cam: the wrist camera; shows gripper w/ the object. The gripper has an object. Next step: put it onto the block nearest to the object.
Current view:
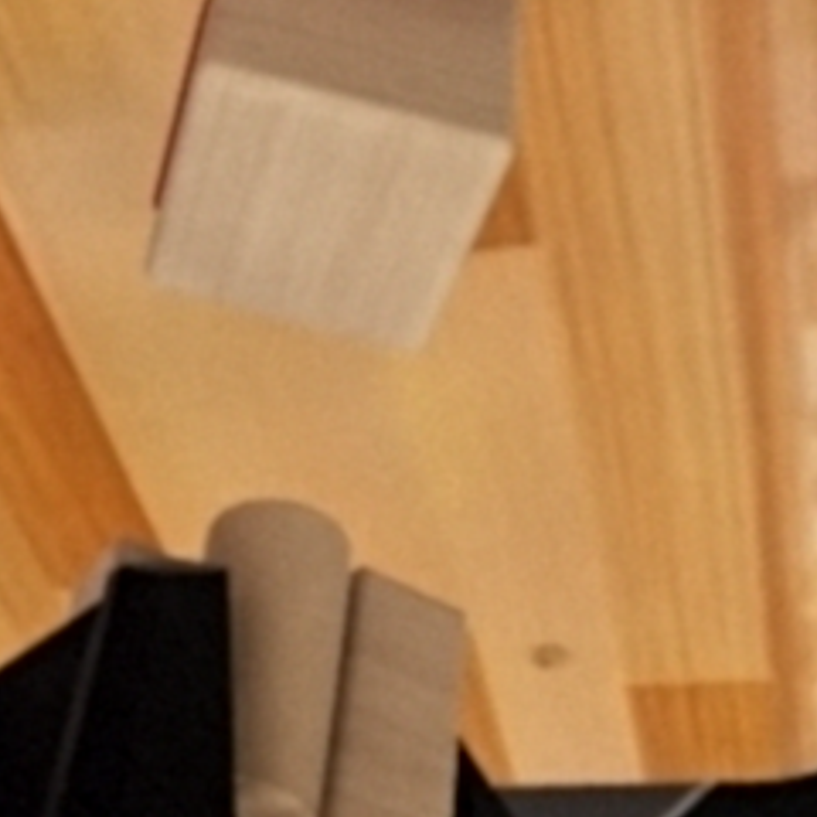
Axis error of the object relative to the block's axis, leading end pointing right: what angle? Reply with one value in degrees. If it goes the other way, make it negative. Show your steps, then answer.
Leading end at [267, 598]
10 mm back along its center line: [250, 696]
If it were straight, that would be at [254, 695]
The difference has a component of 2.9 px left
At about 12.02 px/mm, that's 2.9 / 12.02 = 0.2 mm
Its back end leans asin(0.2 / 10) = 1° that way, so its leading end points right
Answer: 1
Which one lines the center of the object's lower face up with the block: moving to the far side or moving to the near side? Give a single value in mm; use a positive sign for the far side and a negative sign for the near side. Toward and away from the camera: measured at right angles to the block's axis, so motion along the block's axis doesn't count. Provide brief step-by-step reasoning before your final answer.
Leading end at [267, 598], block at [317, 225]
Gap along the axis ≈ 34.0 mm
Pushed straight on, it lands at [306, 322]
Its miss has a component of 97.2 px to the far side
Scale that way ≈ 7.44 px/mm
Offset = 97.2 / 7.44 = 13.1 mm
Answer: -13.1
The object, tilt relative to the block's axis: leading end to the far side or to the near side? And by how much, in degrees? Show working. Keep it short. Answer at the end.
If it were straight, the object would be seen about 55° from end-on
It's seen about 56° from end-on
Its back end leans 56 - 55 = 1° to the far side, so its leading end points to the near side
Answer: Near side, 1 degree
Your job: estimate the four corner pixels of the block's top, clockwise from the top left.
[198, 68], [518, 150], [420, 362], [139, 291]
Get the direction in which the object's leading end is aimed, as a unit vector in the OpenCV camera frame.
[0.17, -0.75, 0.63]
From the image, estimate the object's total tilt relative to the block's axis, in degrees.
2 degrees
